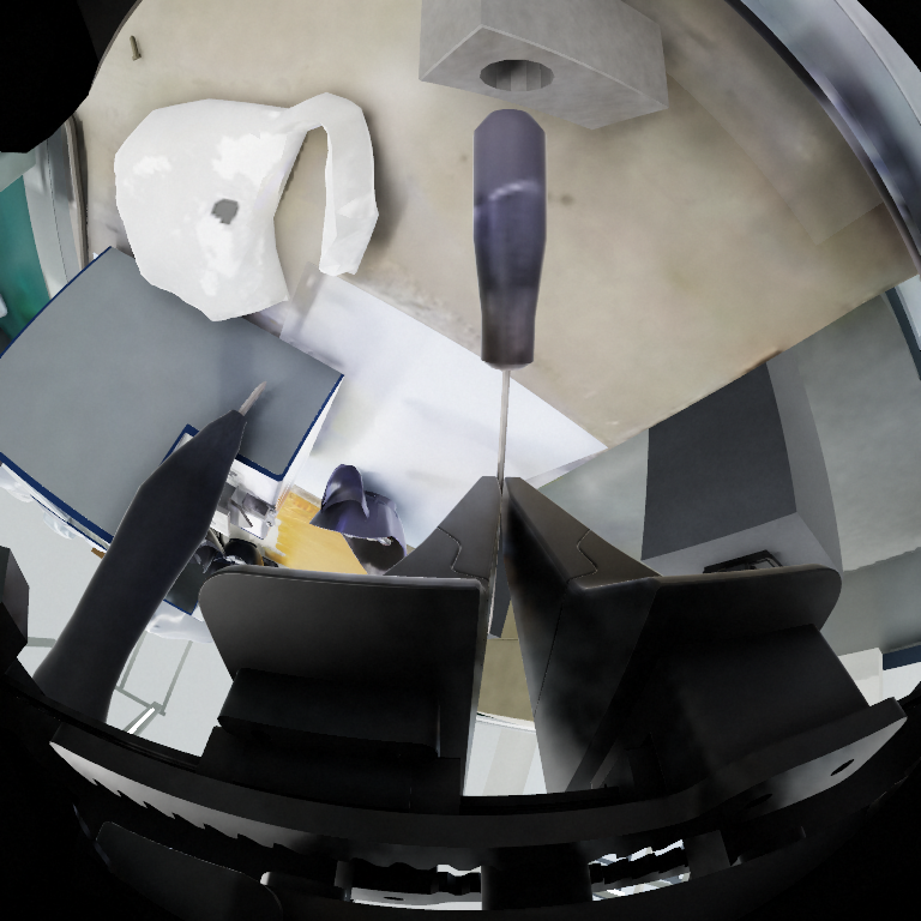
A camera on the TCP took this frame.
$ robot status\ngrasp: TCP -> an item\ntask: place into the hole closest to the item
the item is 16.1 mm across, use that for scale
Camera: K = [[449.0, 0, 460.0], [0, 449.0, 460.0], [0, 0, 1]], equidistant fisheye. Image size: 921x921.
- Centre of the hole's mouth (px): (517, 76)
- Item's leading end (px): (509, 116)
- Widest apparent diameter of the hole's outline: 74 px
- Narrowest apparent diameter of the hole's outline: 32 px
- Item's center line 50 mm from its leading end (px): (507, 333)
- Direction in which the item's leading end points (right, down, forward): [0.01, -0.93, -0.37]
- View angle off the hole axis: 61°
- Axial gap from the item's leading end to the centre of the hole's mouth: 11.1 mm
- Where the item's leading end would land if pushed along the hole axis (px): (509, 75)
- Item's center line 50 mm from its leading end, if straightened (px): (508, 334)
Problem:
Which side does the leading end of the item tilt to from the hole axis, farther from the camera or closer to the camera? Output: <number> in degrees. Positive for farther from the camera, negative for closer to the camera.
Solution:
-2
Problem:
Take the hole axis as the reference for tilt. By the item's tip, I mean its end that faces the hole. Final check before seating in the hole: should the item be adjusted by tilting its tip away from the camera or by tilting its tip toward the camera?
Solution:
It should be adjusted by tilting its tip 2° away from the camera.
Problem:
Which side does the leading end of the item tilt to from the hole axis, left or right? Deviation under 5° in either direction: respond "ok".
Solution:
ok
